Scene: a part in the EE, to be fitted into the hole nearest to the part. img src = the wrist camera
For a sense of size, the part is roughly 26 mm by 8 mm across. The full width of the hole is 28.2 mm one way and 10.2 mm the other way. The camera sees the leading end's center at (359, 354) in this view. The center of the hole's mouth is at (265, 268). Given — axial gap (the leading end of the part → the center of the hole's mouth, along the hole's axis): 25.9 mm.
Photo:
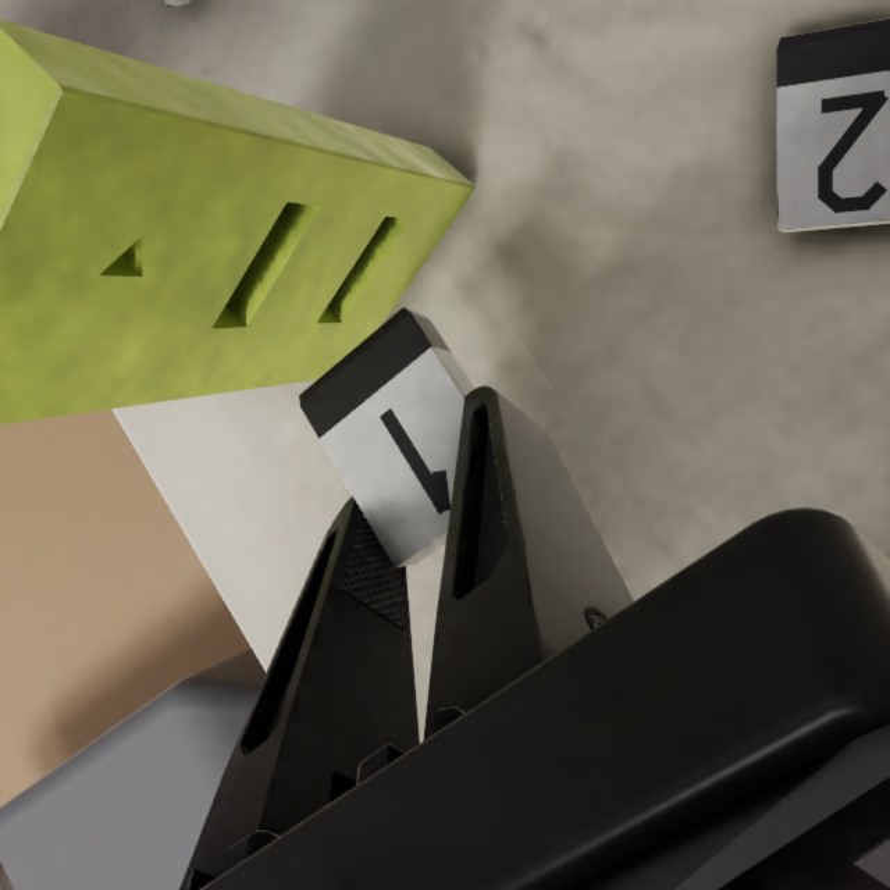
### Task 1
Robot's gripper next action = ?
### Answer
Tilt the part's rear end 13 deg up in the image, pivoting on its leading end. Turn it 9 deg counterclockwise, as seen from its rear end. Shift the part 3.0 mm farther from the camera. Then push it straight in.

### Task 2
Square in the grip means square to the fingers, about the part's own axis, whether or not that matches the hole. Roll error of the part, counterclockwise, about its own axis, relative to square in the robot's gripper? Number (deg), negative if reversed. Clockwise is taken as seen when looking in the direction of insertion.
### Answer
-7
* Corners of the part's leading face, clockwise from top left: (294, 396), (403, 303), (424, 311), (318, 400)
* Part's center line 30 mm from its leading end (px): (448, 498)
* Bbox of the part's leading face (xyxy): [294, 303, 424, 400]
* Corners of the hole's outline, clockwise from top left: (287, 201), (320, 206), (246, 326), (211, 328)
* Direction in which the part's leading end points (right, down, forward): [-0.52, -0.82, 0.26]
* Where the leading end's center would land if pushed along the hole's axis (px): (261, 260)
